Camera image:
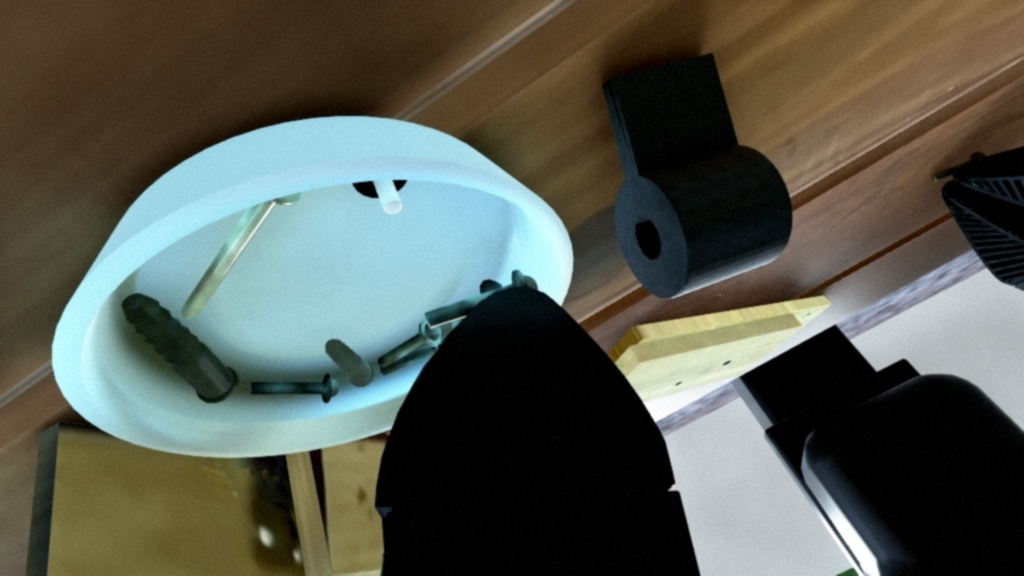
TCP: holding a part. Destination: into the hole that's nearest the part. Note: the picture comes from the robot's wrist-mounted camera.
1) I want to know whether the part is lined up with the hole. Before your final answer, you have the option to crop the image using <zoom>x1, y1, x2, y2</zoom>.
<zoom>360, 100, 700, 440</zoom>
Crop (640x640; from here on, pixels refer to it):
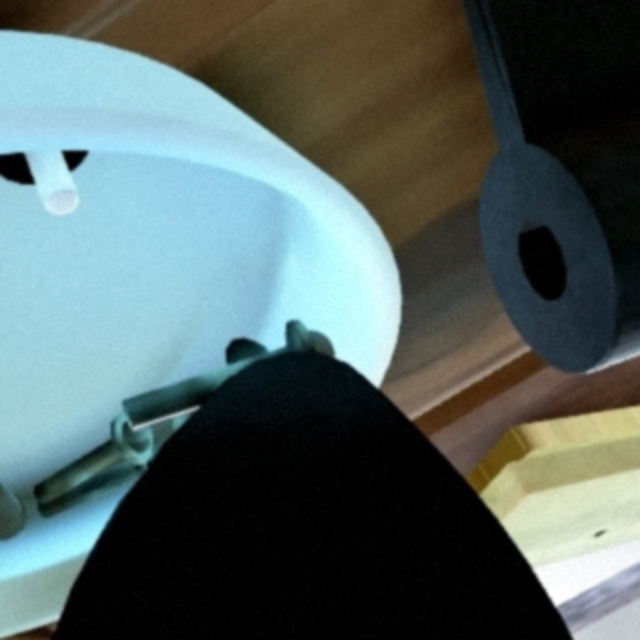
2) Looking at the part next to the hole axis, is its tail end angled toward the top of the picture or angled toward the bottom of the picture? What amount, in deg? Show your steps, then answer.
Leading end at (332, 347)
20 mm back along its center line: (152, 407)
If it were straight, that would be at (152, 408)
The difference has a component of 0.4 px toward the top of the picture
At about 9.88 px/mm, that's 0.4 / 9.88 = 0.0 mm
Its tail end leans asin(0.0 / 20) = 0° that way
Answer: 0°
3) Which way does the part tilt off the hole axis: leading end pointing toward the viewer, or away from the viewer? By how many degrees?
1° away
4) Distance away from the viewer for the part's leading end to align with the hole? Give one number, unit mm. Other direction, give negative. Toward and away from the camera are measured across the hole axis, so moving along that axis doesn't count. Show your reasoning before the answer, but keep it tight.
Leading end at (332, 347), hole at (541, 260)
Gap along the axis ≈ 26.5 mm
Pushed straight in, it lands at (548, 274)
Its miss has a component of 1.9 px toward the viewer
Scale that way ≈ 4.46 px/mm
Offset = 1.9 / 4.46 = 0.4 mm
Answer: 0.4
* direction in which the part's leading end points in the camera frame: [0.92, -0.31, 0.24]
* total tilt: 1°
